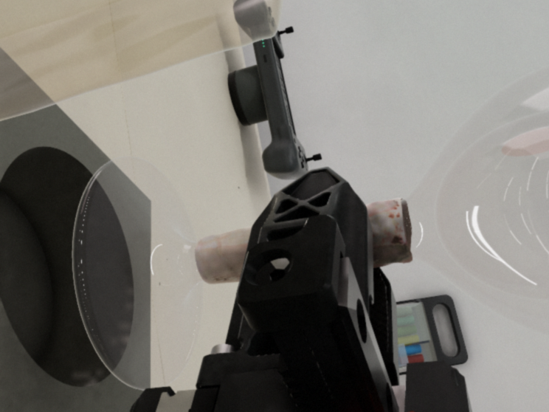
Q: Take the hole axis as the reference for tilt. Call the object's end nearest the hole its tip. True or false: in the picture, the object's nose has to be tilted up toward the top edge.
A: False
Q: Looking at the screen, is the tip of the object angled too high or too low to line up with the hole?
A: Too high
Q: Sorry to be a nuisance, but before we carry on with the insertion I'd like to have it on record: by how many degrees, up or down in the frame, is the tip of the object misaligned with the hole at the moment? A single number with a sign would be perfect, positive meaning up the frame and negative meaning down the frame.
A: +3.6°
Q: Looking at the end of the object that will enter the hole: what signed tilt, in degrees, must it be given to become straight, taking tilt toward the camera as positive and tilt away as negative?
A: 6.0°
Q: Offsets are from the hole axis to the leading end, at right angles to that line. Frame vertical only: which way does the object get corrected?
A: Toward the top
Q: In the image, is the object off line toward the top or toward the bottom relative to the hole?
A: Toward the bottom
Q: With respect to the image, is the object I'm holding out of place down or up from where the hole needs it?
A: down
